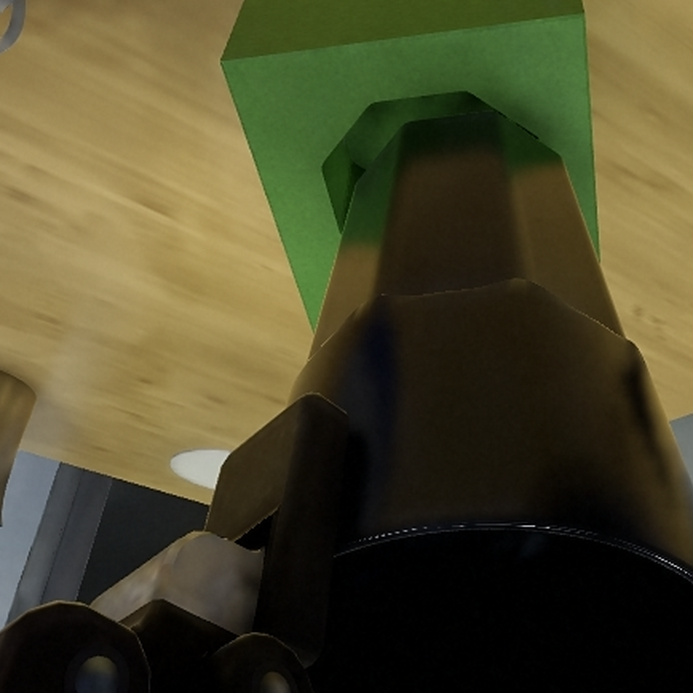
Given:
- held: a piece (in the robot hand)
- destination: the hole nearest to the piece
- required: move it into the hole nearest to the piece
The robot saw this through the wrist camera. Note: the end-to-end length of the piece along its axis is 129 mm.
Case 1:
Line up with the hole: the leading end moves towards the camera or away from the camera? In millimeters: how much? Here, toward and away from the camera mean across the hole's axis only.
6.6 mm away
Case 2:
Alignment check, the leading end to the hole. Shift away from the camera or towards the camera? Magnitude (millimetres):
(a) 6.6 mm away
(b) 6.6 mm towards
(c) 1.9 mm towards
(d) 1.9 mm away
a
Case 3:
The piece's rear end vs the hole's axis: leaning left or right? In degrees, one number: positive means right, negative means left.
0.6
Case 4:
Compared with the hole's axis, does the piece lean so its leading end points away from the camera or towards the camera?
Away
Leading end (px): (464, 203)
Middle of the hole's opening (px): (436, 189)
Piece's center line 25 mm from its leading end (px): (466, 261)
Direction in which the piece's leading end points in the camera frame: [-0.01, -0.57, 0.82]
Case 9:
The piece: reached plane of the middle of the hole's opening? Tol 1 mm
No
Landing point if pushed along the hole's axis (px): (463, 170)
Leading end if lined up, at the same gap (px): (436, 223)
